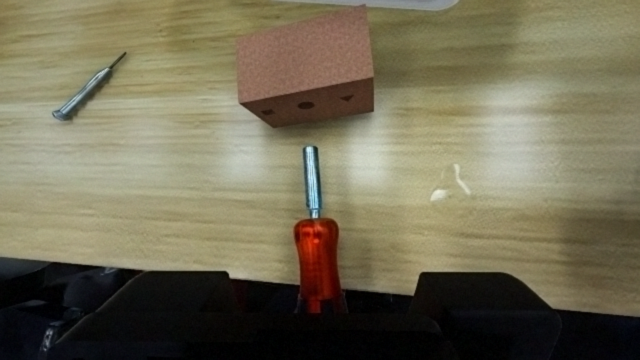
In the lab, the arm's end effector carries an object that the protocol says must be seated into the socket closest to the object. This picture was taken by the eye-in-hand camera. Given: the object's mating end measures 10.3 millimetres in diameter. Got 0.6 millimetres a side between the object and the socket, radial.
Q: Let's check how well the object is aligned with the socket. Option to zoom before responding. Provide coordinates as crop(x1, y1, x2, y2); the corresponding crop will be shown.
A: crop(230, 70, 360, 200)
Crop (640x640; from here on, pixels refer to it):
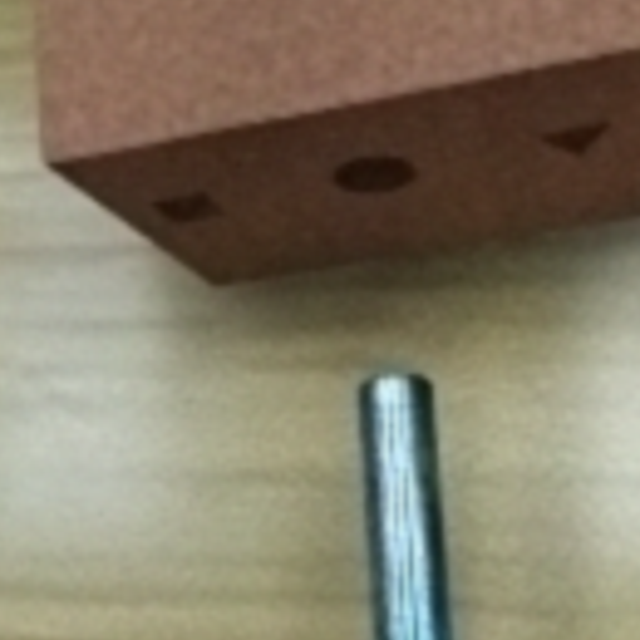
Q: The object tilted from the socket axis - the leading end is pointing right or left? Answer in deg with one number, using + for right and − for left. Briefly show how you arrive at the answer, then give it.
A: Leading end at (394, 385)
30 mm back along its center line: (410, 605)
If it were straight, that would be at (412, 607)
The difference has a component of 1.7 px left
At about 7.65 px/mm, that's 1.7 / 7.65 = 0.2 mm
Its back end leans asin(0.2 / 30) = 0° that way
Answer: 0
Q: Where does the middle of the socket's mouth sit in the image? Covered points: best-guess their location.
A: (374, 175)
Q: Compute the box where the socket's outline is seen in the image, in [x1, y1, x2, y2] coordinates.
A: [332, 156, 417, 193]
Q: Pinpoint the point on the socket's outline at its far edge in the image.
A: (376, 192)
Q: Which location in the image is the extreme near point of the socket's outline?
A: (373, 156)
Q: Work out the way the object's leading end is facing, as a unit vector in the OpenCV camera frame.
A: [-0.08, -0.98, 0.19]
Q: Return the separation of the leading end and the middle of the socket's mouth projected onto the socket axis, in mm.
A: 28.2 mm
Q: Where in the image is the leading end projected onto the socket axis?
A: (391, 380)
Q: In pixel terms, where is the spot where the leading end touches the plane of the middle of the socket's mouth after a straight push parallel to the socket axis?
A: (378, 184)
